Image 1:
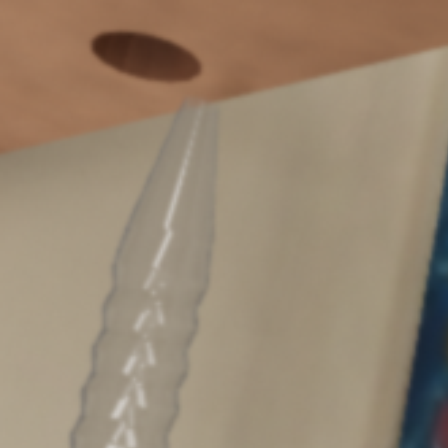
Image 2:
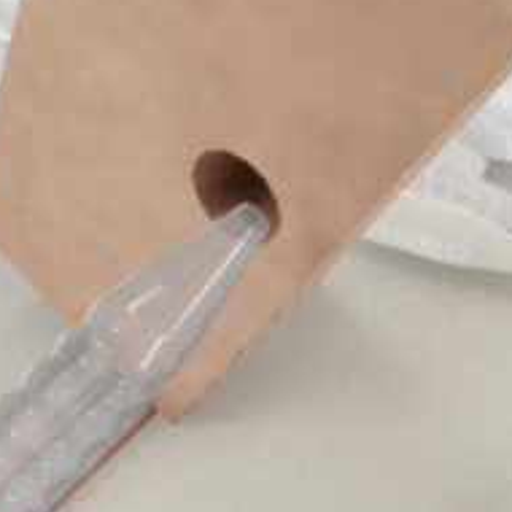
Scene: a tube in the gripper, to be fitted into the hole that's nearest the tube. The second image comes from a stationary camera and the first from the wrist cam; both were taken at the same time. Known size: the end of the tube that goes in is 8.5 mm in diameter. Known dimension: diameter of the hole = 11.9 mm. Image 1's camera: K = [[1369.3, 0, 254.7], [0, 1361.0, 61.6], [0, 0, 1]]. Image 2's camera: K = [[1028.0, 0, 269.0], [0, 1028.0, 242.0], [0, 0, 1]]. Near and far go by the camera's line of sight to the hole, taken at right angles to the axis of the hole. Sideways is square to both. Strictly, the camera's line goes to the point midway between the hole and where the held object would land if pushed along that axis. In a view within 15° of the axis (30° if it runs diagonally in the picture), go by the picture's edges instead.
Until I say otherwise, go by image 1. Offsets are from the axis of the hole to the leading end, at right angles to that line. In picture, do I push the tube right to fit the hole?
No
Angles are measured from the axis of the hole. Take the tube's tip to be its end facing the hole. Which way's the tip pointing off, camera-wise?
Toward the camera.
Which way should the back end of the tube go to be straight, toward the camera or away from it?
Toward the camera, by 5°.
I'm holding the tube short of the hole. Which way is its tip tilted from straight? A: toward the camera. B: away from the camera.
A
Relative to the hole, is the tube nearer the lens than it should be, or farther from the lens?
Nearer
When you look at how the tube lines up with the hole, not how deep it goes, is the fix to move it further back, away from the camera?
Yes
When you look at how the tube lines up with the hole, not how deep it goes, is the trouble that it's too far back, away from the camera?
No
